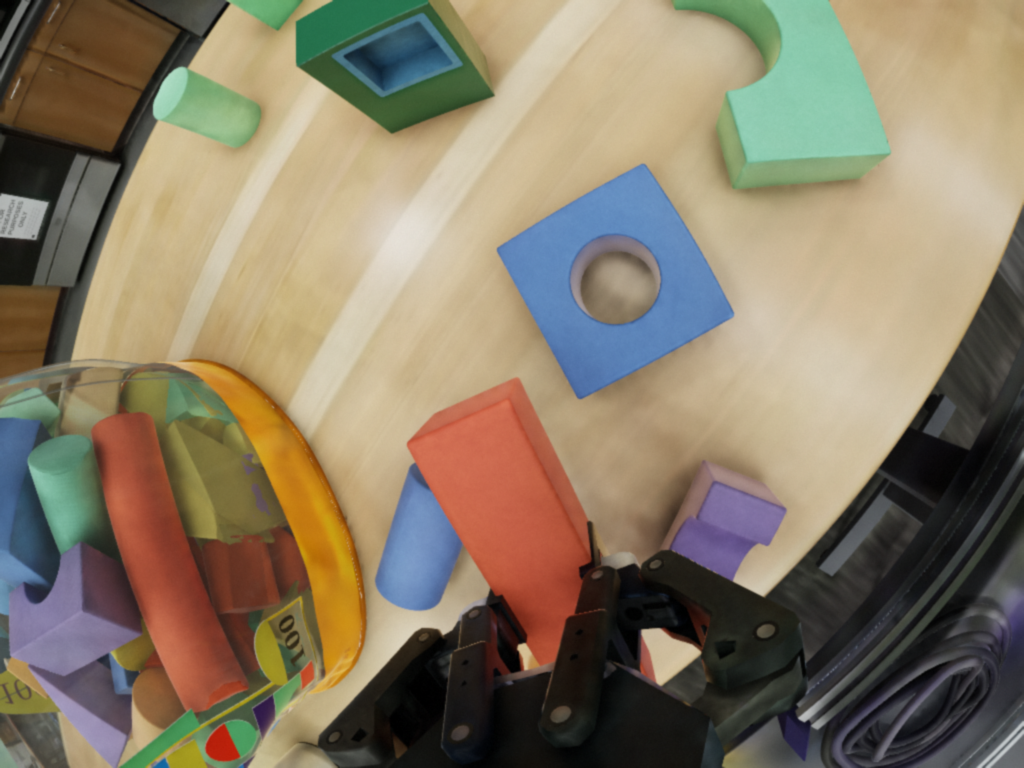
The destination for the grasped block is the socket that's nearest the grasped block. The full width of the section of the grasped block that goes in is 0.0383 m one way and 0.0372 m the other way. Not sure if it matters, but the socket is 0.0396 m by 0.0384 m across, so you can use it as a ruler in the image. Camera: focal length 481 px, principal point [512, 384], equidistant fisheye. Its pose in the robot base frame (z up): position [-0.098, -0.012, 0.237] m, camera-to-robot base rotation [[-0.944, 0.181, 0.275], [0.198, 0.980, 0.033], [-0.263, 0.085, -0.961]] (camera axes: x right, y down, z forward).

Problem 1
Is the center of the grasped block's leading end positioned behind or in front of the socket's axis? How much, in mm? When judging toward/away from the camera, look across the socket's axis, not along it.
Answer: In front, 22.4 mm

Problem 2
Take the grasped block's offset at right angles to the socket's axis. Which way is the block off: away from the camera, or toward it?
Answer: toward

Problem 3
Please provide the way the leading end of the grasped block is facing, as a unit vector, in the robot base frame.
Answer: [0.20, -0.96, 0.17]

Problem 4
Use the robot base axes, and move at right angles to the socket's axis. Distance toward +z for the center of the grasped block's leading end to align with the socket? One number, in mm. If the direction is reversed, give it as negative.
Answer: -20.2

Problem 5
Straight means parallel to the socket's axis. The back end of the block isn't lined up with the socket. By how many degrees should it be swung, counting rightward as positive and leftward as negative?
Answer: -14.7°

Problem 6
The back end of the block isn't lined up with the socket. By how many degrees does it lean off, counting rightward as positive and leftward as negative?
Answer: +14.7°

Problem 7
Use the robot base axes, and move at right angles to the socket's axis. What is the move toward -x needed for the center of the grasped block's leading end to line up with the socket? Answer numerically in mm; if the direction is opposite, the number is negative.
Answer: -9.6

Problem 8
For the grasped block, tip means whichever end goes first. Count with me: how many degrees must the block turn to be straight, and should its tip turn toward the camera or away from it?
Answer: 4.9 degrees, away from the camera.

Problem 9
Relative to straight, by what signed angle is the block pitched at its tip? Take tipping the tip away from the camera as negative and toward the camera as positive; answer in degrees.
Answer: +4.9°

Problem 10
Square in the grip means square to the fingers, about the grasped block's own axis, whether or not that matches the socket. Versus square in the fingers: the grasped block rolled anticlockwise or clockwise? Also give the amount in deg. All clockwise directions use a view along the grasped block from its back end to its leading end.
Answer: Clockwise, 1.1°

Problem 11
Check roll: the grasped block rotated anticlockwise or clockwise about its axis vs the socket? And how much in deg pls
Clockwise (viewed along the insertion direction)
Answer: Clockwise, 7.8°

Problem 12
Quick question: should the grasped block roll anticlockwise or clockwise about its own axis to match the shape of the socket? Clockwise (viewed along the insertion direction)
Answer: Anticlockwise

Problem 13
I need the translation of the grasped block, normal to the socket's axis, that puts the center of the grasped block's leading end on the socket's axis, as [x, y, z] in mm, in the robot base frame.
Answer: [9.6, 0.0, -20.2]

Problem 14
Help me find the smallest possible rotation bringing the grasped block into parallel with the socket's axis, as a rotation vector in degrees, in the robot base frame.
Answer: [10, 0, -12]

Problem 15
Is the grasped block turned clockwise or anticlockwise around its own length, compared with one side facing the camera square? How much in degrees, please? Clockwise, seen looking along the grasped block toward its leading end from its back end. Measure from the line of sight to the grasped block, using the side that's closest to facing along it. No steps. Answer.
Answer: Anticlockwise, 15.7°

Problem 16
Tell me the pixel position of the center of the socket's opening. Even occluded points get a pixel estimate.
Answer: [399, 58]

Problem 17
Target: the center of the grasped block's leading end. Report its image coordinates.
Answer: [465, 406]

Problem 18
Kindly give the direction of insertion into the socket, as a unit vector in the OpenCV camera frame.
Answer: [-0.20, -0.98, -0.03]

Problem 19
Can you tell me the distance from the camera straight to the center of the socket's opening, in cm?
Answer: 24.1 cm

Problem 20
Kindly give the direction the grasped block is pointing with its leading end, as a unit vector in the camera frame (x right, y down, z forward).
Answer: [-0.43, -0.89, -0.14]

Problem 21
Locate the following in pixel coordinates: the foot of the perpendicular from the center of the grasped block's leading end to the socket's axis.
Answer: [461, 403]

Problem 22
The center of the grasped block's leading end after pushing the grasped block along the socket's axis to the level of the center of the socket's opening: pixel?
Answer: [398, 28]

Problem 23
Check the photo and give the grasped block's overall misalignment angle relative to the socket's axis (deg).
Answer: 15.5°
